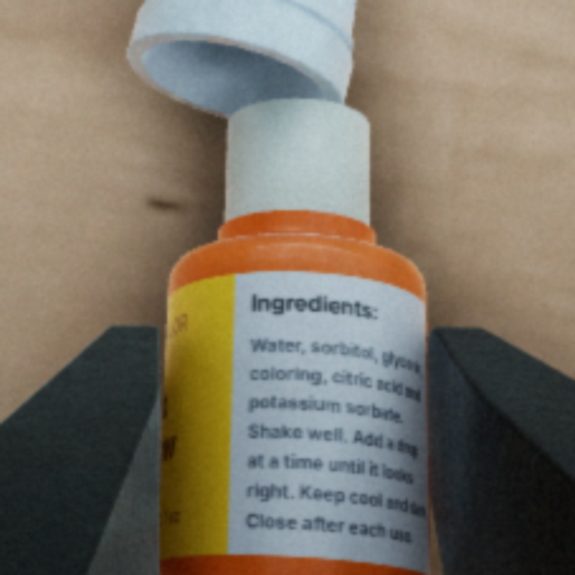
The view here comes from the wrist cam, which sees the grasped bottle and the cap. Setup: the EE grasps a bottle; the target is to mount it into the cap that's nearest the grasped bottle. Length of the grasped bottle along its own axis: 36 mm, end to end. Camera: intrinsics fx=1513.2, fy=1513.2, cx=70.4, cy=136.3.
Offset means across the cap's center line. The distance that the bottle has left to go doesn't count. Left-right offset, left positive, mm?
-5.6 mm
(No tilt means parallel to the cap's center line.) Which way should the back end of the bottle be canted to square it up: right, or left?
It should be canted left.
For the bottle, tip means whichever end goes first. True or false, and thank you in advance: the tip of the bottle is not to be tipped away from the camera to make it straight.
True
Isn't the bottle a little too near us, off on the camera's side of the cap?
No
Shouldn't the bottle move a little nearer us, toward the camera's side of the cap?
Yes
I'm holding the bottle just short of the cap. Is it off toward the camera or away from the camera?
It's off away from the camera.
